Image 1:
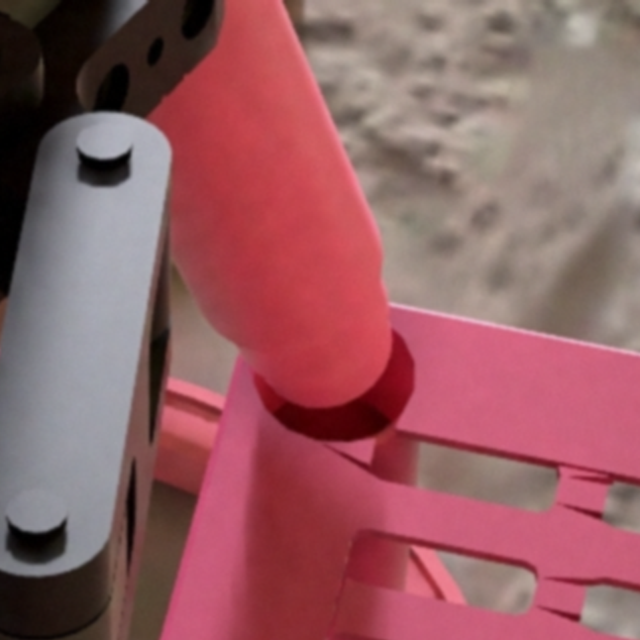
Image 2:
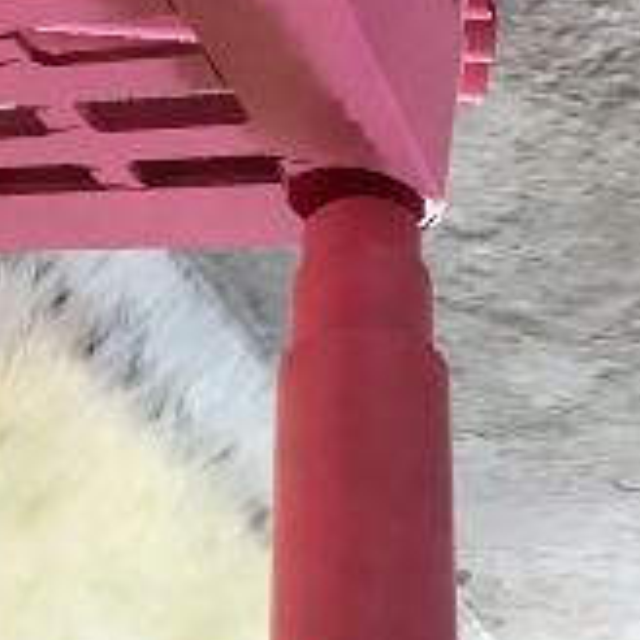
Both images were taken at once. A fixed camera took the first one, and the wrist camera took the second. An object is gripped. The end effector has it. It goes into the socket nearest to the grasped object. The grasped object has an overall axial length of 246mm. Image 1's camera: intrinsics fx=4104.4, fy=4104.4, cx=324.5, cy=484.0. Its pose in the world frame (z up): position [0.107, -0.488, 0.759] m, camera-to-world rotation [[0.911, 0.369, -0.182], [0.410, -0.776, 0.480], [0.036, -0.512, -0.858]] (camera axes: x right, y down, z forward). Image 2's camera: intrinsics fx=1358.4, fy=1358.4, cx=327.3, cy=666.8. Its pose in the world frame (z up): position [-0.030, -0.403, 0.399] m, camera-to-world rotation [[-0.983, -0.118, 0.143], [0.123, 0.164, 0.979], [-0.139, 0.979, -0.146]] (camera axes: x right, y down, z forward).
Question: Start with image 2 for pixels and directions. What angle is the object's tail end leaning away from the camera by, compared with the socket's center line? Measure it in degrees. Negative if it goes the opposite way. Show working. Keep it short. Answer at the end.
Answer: If it were straight, the object would be seen about 64° from end-on
It's seen about 50° from end-on
Its tail end leans 64 - 50 = 14° toward the camera, so its leading end points away from the camera
=> -14

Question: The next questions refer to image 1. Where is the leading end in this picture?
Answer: (324, 345)

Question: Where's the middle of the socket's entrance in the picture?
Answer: (334, 374)

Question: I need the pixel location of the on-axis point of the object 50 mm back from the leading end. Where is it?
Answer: (242, 172)

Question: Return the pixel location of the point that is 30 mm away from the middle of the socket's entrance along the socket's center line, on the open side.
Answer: (343, 246)

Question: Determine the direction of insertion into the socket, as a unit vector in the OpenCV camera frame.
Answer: [-0.04, 0.51, 0.86]

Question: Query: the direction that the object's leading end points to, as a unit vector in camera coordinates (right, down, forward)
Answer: [0.20, 0.38, 0.90]

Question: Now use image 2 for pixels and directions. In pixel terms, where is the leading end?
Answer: (362, 238)

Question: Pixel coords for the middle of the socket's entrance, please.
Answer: (355, 202)

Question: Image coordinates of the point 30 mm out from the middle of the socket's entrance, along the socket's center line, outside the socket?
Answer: (327, 393)

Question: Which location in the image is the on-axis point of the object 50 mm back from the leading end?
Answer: (363, 538)

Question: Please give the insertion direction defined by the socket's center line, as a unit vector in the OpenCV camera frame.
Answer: [0.14, -0.98, 0.15]

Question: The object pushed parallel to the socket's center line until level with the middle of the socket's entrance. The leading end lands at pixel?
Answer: (367, 204)

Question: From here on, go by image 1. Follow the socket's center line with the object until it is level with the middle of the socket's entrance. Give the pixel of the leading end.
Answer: (323, 367)

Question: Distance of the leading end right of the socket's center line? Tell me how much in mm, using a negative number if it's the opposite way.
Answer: -1.5
